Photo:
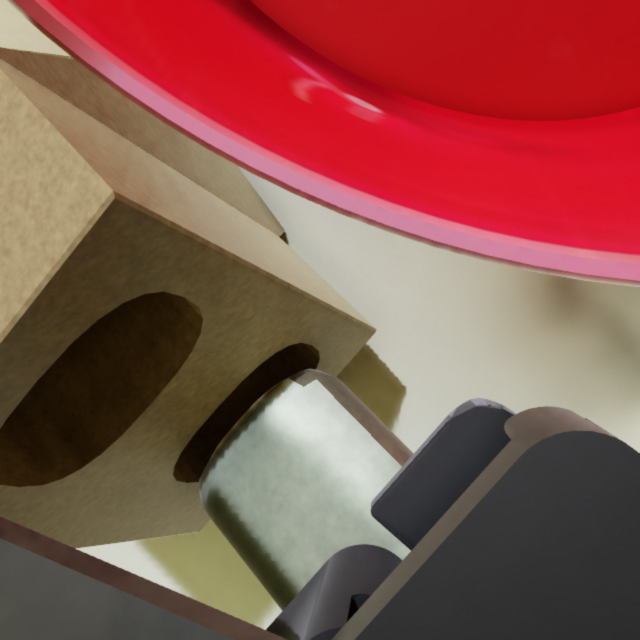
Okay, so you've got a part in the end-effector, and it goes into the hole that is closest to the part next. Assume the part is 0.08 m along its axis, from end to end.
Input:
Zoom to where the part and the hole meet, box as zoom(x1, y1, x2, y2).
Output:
zoom(170, 260, 490, 580)
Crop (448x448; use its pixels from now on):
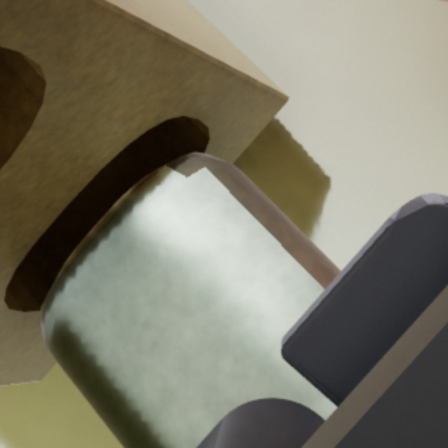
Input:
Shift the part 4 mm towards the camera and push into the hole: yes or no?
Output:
Yes. It's already straight, so go ahead.
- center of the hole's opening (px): (110, 217)
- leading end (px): (119, 229)
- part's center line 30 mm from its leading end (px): (229, 353)
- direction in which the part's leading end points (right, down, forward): [-0.65, -0.63, 0.43]
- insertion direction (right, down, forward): [-0.64, -0.64, 0.43]
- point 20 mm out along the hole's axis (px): (181, 299)
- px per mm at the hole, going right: 5.7
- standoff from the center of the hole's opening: 1 mm
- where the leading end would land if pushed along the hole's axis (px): (116, 224)
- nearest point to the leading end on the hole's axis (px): (114, 221)
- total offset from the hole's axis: 4 mm
